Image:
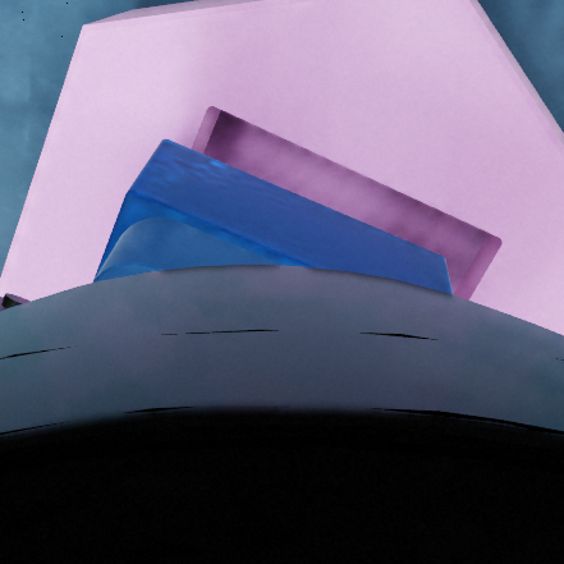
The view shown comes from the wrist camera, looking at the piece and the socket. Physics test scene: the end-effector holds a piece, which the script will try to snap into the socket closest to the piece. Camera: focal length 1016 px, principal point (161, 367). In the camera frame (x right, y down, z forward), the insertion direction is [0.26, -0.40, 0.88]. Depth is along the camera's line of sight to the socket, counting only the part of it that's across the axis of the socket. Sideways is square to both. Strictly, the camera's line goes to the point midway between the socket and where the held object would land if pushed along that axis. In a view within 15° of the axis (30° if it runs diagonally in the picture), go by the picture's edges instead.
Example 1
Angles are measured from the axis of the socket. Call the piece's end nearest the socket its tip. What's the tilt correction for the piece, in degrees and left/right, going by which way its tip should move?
5.9° right

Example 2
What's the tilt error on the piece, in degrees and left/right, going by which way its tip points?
5.9° left

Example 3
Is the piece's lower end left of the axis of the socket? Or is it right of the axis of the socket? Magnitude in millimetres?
left, 7.1 mm

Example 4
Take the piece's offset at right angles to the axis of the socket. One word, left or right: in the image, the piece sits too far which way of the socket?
left

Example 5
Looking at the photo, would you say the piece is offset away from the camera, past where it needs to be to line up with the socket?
Yes
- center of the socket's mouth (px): (288, 306)
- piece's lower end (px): (245, 325)
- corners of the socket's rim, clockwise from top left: (209, 104), (504, 240), (358, 486), (104, 363)
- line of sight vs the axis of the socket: 22.2°
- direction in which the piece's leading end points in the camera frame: [0.17, -0.45, 0.88]
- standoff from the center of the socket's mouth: 12.4 mm
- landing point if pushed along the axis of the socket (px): (255, 306)
